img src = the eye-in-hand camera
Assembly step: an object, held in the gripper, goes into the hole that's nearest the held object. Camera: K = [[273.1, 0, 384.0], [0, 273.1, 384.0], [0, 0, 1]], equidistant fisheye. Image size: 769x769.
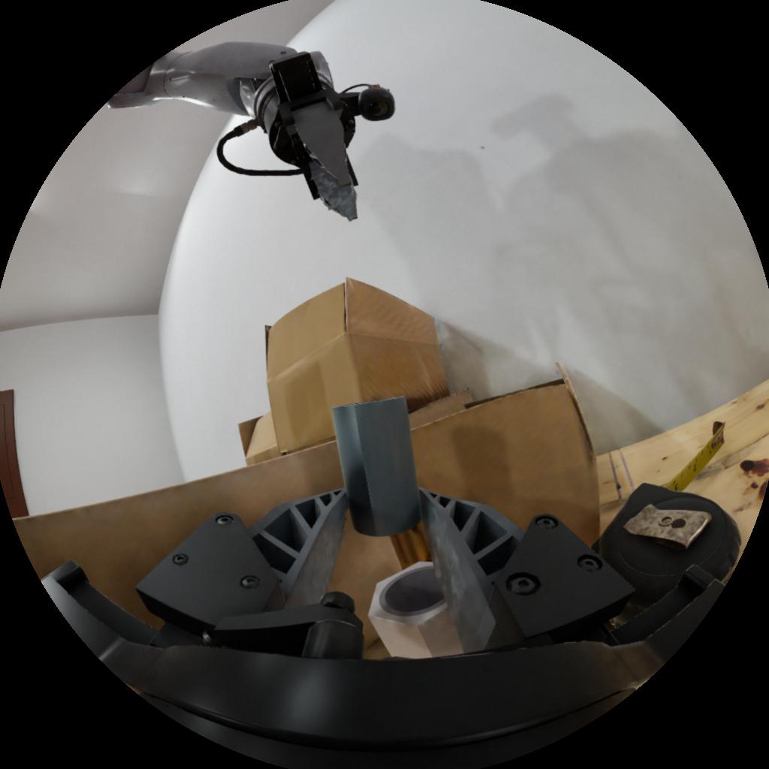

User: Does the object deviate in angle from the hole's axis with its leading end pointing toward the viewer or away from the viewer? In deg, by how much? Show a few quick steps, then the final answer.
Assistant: If it were straight, the object would be seen about 70° from end-on
It's seen about 64° from end-on
Its upper end leans 70 - 64 = 6° toward the viewer, so its leading end points away from the viewer
=> Away, 6°
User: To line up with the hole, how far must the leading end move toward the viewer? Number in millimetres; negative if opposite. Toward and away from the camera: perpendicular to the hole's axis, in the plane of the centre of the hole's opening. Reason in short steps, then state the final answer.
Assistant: Leading end at (387, 519), hole at (418, 588)
Gap along the axis ≈ 35.0 mm
Pushed straight in, it lands at (413, 585)
Its miss has a component of 5.2 px away from the viewer
Scale that way ≈ 1.24 px/mm
Offset = 5.2 / 1.24 = 4.2 mm
=> 4.2
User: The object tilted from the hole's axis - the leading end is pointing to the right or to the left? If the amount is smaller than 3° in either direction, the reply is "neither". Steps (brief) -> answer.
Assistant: Leading end at (387, 519)
30 mm back along its center line: (375, 449)
If it were straight, that would be at (362, 451)
The difference has a component of 13.4 px to the right
At about 2.61 px/mm, that's 13.4 / 2.61 = 5.1 mm
Its upper end leans asin(5.1 / 30) = 10° that way, so its leading end points to the left
=> Left
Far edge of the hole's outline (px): (411, 572)
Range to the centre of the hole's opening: 12.6 cm
